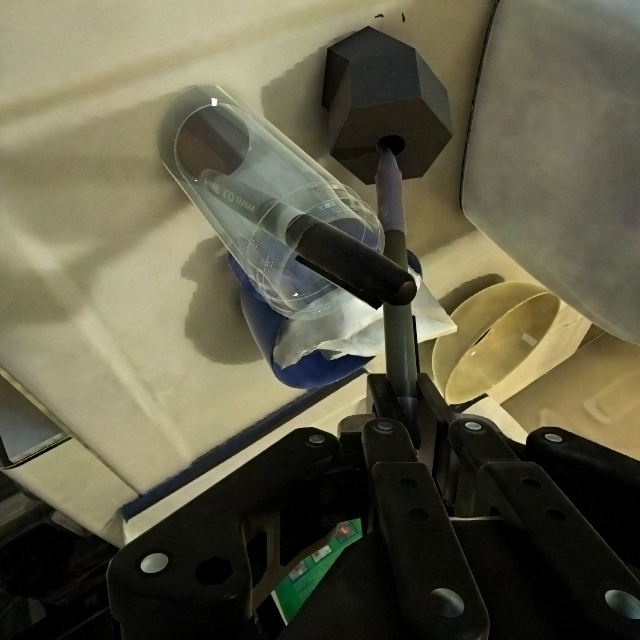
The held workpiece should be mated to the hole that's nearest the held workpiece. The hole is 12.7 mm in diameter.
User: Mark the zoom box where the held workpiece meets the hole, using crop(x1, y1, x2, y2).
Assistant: crop(330, 120, 450, 240)
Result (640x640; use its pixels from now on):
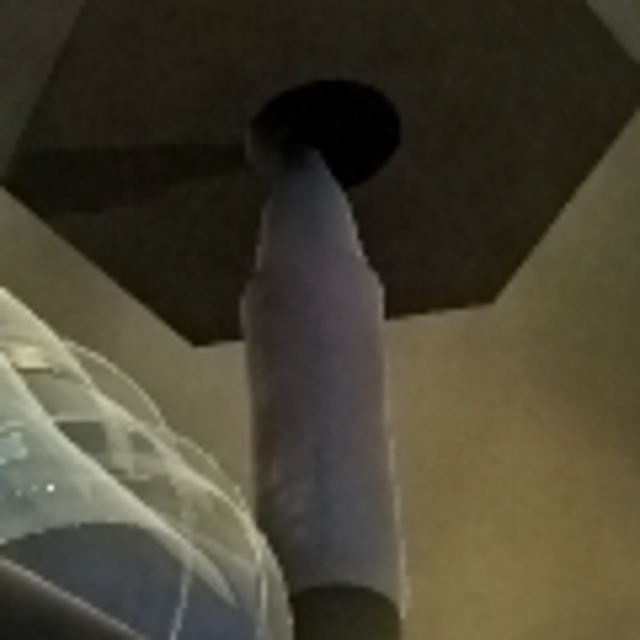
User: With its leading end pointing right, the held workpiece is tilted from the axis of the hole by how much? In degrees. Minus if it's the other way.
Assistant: 1
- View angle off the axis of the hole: 46 degrees
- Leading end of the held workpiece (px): [302, 157]
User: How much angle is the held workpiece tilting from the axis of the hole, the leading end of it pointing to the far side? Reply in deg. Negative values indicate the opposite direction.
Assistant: 3
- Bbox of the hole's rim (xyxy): [245, 80, 400, 194]
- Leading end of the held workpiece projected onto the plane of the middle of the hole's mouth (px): [300, 140]
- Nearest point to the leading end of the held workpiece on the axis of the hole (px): [324, 155]
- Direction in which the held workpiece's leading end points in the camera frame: [0.02, -0.89, 0.46]
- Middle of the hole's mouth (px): [322, 139]
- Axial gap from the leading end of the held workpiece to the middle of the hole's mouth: 1.8 mm
